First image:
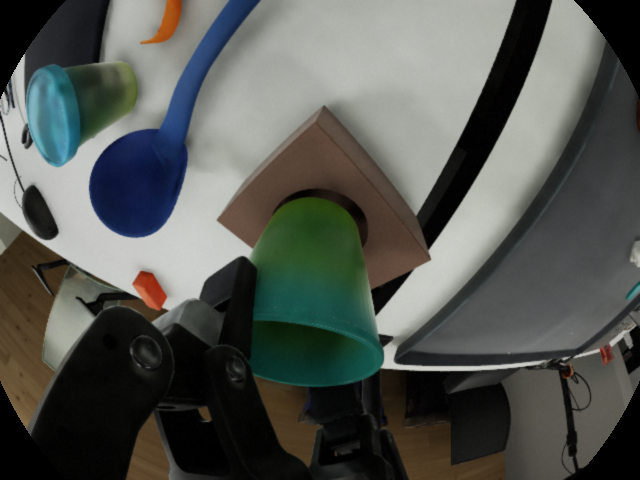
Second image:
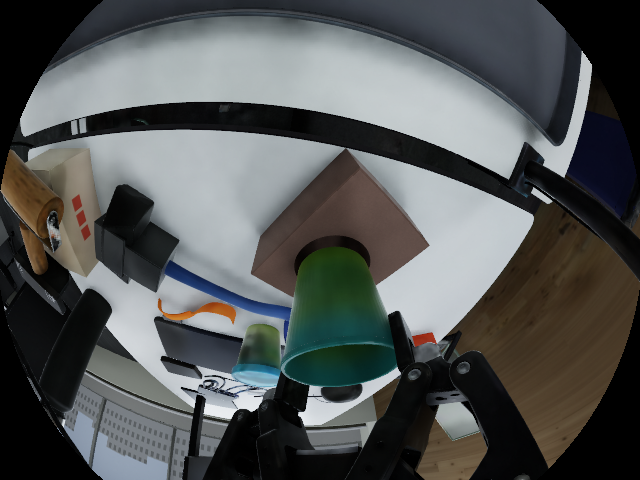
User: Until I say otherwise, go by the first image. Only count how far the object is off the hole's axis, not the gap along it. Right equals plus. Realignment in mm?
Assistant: 2.9 mm
